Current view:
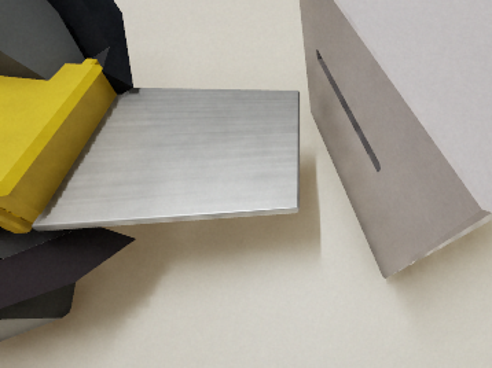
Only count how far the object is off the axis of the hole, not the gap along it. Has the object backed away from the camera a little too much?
Yes
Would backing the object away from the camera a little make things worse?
Yes
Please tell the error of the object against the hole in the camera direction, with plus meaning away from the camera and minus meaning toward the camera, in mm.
+10.4 mm
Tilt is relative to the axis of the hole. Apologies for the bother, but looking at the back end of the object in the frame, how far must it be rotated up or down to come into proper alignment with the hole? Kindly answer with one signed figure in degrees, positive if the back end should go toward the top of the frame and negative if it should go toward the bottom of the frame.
-18°
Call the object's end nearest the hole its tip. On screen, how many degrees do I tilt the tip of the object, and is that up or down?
18°, up
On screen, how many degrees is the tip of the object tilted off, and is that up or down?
18°, down
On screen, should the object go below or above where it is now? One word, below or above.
above
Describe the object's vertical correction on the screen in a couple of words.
Move it up
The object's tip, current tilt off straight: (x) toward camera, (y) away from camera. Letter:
x
